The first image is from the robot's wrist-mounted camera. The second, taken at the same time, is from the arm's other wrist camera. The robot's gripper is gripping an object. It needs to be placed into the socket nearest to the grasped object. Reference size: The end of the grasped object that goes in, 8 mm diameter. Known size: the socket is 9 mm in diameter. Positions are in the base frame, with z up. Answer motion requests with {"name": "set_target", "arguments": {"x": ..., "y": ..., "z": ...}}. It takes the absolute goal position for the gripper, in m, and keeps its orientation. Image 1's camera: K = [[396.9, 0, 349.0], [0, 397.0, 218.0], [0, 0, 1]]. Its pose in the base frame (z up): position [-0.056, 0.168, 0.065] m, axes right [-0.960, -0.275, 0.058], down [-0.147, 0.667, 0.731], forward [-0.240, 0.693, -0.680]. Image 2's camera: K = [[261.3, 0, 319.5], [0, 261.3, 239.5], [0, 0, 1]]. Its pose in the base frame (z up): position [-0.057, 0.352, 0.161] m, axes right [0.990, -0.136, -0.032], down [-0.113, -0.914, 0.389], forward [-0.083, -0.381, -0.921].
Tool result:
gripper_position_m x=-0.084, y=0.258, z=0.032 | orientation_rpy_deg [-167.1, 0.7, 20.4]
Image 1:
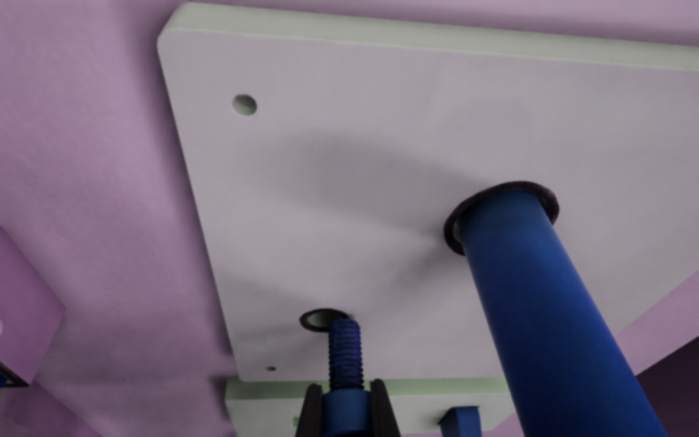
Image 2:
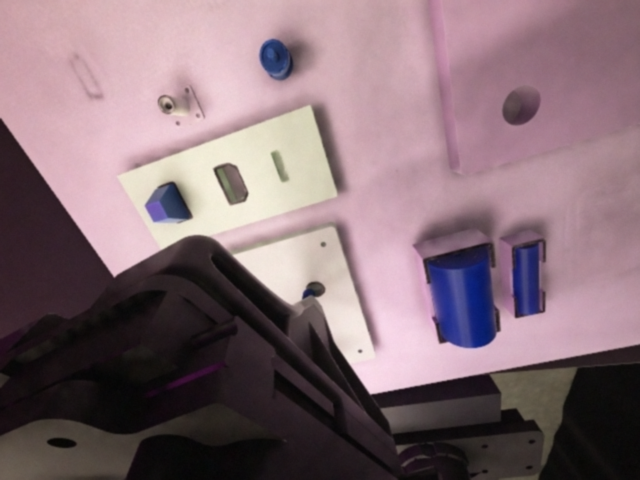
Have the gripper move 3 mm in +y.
{"name": "set_target", "arguments": {"x": -0.084, "y": 0.261, "z": 0.032}}
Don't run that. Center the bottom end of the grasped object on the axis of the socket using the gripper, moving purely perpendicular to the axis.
{"name": "set_target", "arguments": {"x": -0.079, "y": 0.260, "z": 0.032}}
